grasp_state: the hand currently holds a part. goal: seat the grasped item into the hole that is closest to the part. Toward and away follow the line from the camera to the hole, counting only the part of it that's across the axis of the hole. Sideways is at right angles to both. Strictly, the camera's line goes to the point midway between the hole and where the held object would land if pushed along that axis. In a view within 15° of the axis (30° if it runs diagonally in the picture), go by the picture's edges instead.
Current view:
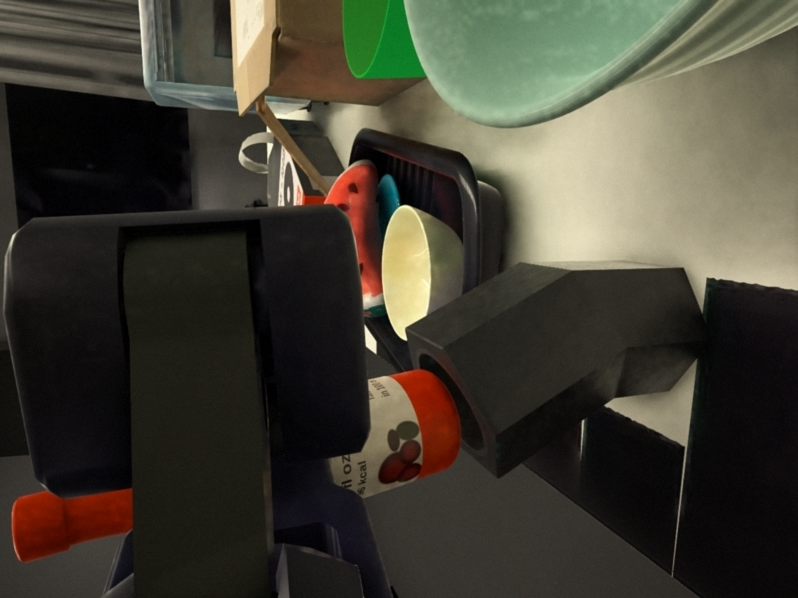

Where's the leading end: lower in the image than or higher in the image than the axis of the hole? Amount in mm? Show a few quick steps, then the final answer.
Leading end at (436, 416), hole at (449, 401)
Gap along the axis ≈ 6.2 mm
Pushed straight in, it lands at (452, 406)
Its miss has a component of 5.9 px down in the image
Scale that way ≈ 3.19 px/mm
Offset = 5.9 / 3.19 = 1.8 mm
Answer: Lower, 1.8 mm
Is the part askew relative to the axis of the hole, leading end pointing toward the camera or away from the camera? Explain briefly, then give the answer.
If it were straight, the part would be seen about 78° from end-on
It's seen about 61° from end-on
Its rear end leans 78 - 61 = 17° toward the camera, so its leading end points away from the camera
Answer: Away
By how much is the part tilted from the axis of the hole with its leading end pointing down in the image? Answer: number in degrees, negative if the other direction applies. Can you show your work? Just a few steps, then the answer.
Leading end at (436, 416)
50 mm back along its center line: (282, 459)
If it were straight, that would be at (295, 506)
The difference has a component of 45.3 px up in the image
At about 3.6 px/mm, that's 45.3 / 3.6 = 12.6 mm
Its rear end leans asin(12.6 / 50) = 15° that way, so its leading end points down in the image
Answer: 15
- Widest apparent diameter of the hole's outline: 113 px
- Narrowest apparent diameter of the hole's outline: 28 px
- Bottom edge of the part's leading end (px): (453, 464)
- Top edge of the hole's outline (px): (419, 354)
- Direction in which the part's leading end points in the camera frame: [0.88, -0.13, 0.46]
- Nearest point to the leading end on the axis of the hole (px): (433, 411)
